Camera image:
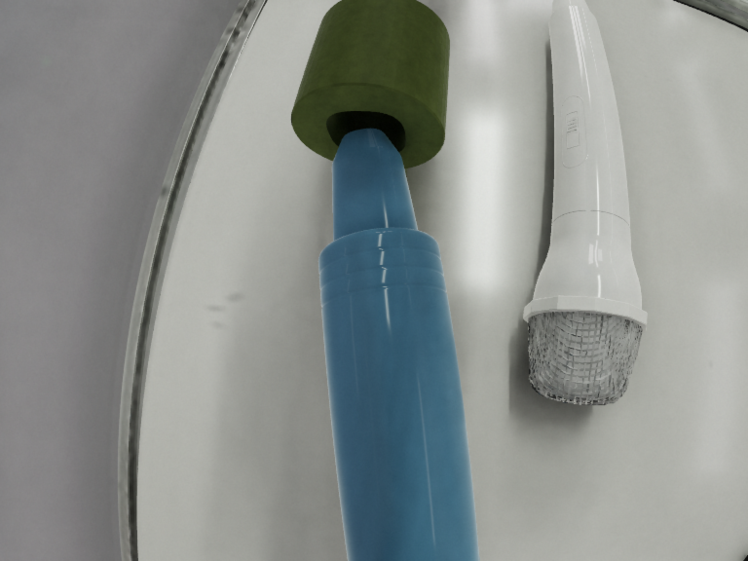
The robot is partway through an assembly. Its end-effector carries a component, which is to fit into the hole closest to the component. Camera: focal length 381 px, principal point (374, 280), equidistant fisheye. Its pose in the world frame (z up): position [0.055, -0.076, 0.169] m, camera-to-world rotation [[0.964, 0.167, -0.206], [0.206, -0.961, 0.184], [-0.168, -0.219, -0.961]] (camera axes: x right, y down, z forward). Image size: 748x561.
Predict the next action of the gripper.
Tilt the component's rear end 13.3° to the left and 6.2° away from the viewer, pivoting on its leading end. Move the component 3 mm toward the viewer. Then push it straight in.

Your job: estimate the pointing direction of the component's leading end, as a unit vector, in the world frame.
[-0.32, 0.95, -0.04]

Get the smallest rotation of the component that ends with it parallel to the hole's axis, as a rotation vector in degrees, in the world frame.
[2, 0, -15]

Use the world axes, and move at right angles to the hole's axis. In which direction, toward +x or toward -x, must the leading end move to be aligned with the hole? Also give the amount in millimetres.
+x, 1 mm

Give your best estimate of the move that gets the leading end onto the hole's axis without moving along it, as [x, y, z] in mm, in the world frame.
[0.6, 0.0, 2.5]

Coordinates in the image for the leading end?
(365, 144)

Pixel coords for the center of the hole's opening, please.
(366, 134)

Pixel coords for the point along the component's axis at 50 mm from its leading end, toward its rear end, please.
(384, 304)

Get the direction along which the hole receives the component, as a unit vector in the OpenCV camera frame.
[0.14, -0.97, 0.20]

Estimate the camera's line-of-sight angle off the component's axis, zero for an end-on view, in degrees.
53.6°

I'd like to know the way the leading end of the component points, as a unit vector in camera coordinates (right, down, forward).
[-0.11, -0.96, 0.28]

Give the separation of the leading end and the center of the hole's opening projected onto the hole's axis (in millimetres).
2 mm

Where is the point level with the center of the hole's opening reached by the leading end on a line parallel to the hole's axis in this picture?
(366, 138)
